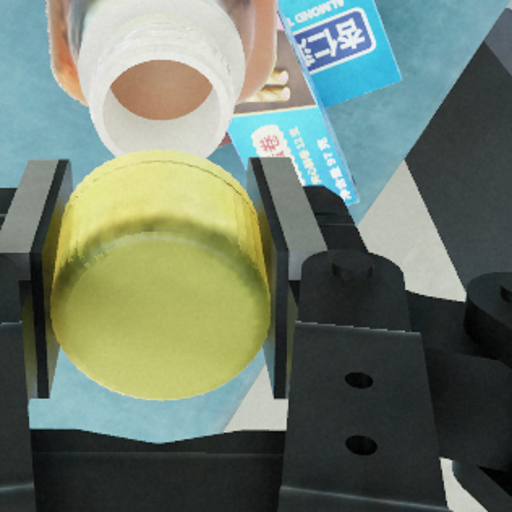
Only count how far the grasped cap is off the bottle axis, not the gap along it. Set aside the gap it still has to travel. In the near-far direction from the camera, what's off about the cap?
It's too far from the camera.
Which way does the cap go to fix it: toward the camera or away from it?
Toward the camera, 6.0 mm.
